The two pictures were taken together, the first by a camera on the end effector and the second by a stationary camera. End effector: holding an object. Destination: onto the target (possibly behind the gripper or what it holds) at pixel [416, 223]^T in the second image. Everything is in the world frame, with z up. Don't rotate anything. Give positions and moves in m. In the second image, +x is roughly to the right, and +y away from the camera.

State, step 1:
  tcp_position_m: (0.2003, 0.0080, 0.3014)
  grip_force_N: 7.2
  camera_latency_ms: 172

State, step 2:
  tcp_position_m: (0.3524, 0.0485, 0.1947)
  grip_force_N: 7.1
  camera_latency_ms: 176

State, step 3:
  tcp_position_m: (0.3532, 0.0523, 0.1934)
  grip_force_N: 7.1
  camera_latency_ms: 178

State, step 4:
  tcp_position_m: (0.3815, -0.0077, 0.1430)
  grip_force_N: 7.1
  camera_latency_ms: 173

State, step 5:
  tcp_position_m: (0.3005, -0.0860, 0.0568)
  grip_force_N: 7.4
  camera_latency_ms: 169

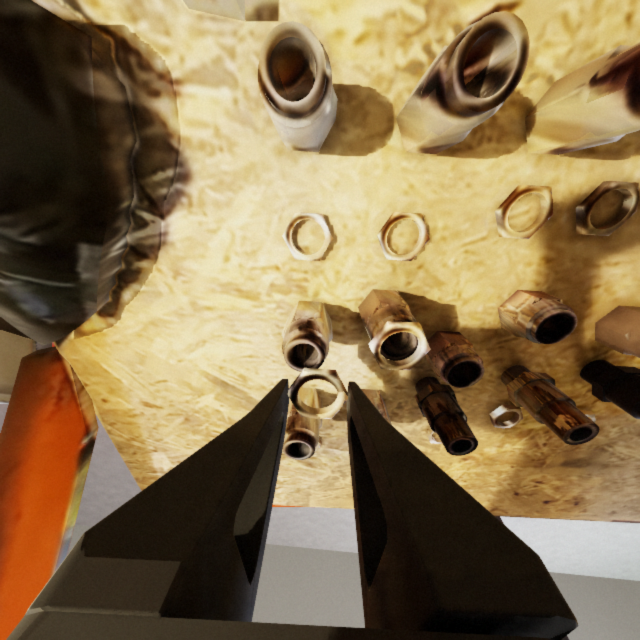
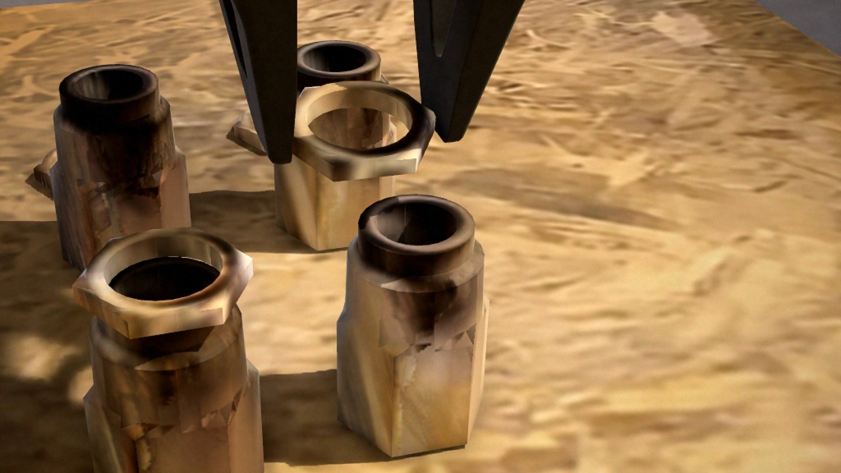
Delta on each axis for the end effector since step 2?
(-0.0519, -0.1345, -0.1379)
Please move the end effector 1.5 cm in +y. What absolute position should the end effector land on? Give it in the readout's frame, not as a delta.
(0.3005, -0.0710, 0.0568)
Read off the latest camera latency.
169 ms
